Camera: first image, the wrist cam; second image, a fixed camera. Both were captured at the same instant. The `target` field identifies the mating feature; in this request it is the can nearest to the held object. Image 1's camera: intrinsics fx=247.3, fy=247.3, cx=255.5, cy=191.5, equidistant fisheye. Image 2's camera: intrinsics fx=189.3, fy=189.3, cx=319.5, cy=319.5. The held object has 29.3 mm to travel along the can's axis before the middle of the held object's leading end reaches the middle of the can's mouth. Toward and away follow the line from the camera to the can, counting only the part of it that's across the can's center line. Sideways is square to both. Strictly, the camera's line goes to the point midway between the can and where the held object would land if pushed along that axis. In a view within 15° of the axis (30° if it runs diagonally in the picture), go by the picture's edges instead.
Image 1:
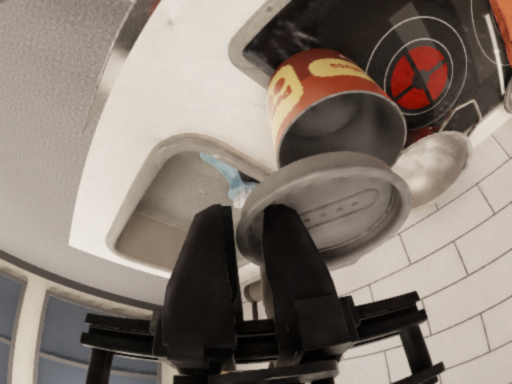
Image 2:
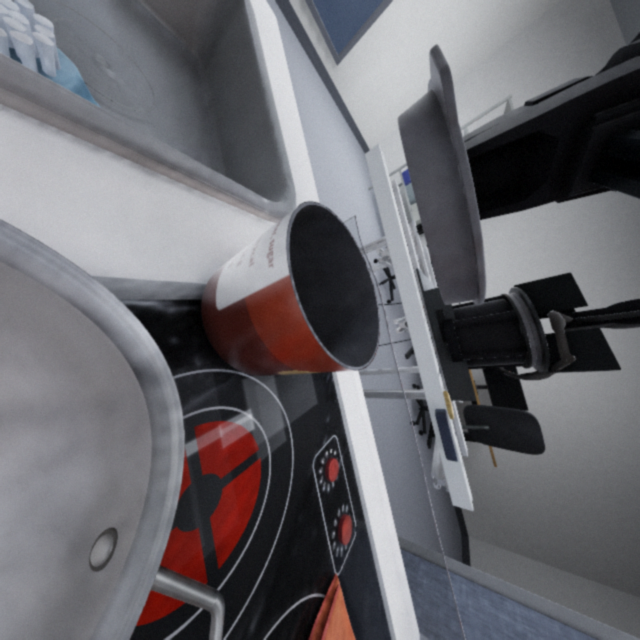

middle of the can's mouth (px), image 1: (345, 152)
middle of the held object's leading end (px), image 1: (322, 212)
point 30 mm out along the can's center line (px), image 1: (368, 204)
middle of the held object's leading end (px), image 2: (422, 222)
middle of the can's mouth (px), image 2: (347, 285)
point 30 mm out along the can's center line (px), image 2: (433, 254)
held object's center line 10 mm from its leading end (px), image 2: (456, 208)
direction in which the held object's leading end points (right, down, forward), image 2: [-0.80, 0.20, 0.57]
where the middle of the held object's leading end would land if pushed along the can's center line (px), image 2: (351, 255)
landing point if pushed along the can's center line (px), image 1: (306, 159)

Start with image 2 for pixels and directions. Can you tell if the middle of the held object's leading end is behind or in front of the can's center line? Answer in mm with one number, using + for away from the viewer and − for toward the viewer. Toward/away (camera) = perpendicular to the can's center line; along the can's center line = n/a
15.2

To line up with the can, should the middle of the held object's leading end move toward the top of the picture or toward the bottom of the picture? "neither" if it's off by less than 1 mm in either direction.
down

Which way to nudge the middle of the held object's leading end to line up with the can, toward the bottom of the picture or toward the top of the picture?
down

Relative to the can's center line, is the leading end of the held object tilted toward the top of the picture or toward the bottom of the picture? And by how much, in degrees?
1 degree up

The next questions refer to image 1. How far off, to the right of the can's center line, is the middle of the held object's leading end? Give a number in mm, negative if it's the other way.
-18.1

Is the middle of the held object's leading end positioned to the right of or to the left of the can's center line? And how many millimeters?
18.1 mm left

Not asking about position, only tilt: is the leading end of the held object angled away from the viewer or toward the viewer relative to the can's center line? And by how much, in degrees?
1 degree away
